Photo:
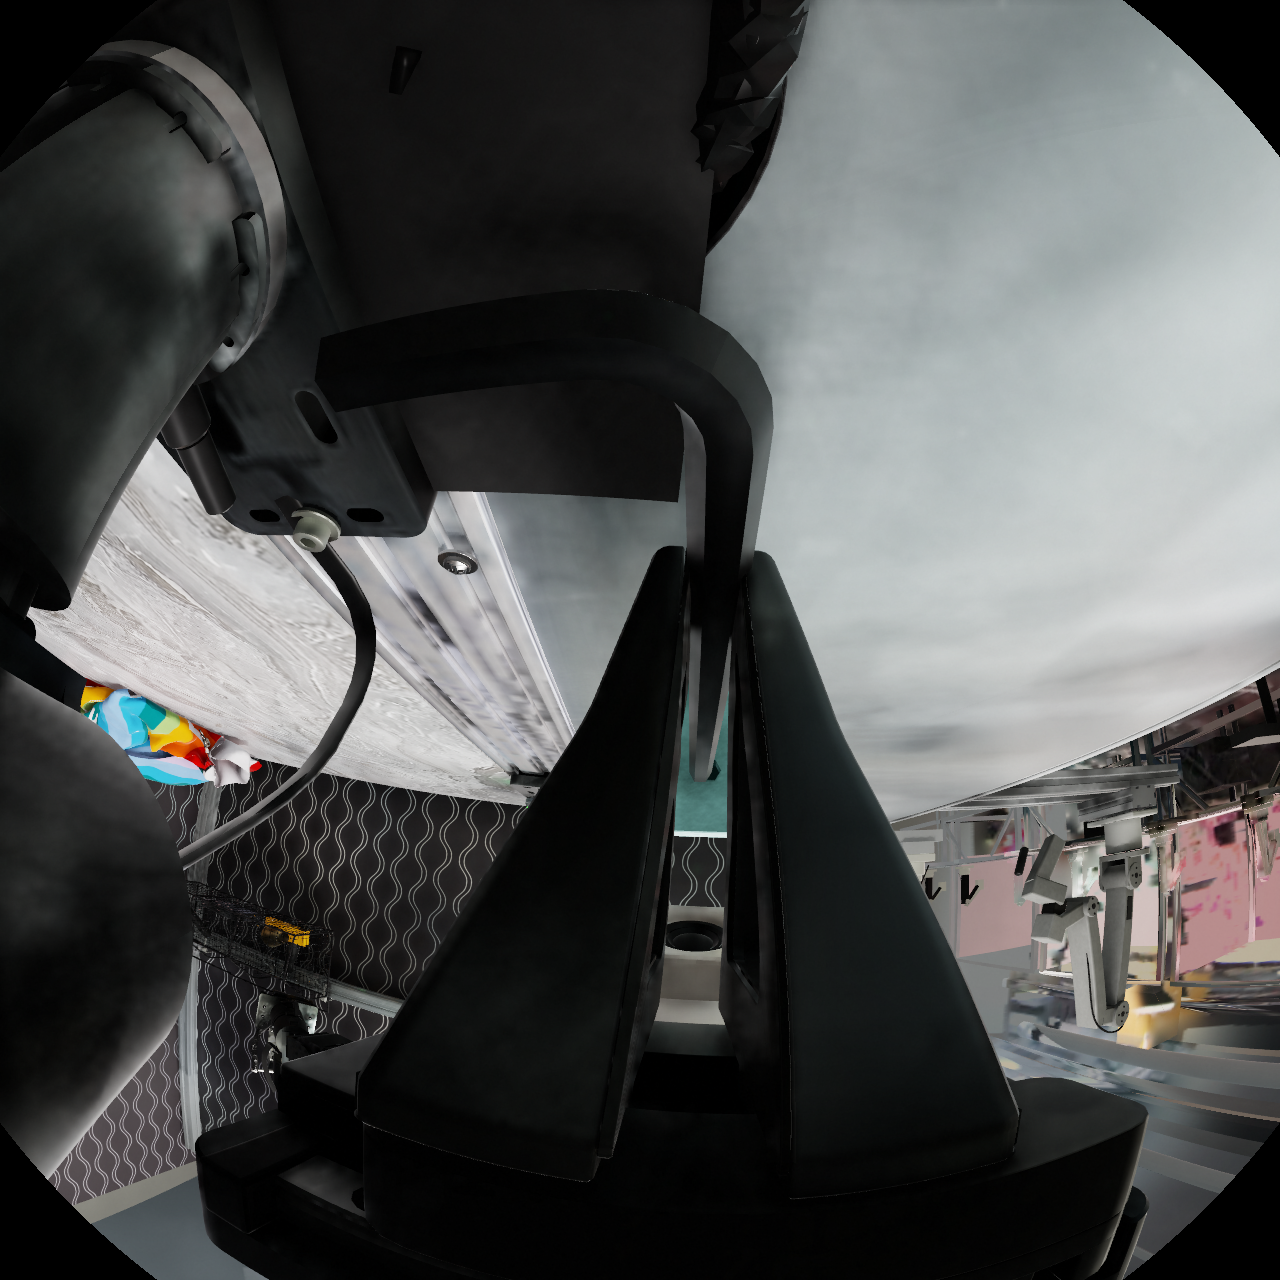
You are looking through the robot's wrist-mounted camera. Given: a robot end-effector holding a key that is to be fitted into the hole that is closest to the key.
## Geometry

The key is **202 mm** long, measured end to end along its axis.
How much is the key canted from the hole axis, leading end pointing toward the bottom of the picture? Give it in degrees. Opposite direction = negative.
-1
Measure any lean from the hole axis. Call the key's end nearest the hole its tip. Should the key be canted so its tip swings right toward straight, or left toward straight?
Right
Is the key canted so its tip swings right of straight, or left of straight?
Left
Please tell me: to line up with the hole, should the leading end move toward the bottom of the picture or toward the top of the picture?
up
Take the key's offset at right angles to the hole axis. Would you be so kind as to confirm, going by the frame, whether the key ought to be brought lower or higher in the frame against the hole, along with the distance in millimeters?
Higher, 1.1 mm
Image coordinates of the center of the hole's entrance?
(709, 770)
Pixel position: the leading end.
(700, 772)
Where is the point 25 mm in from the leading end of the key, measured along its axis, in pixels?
(701, 760)
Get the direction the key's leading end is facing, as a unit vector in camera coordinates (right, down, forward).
[0.09, 0.41, 0.91]
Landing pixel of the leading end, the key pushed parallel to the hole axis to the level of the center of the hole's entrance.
(700, 773)
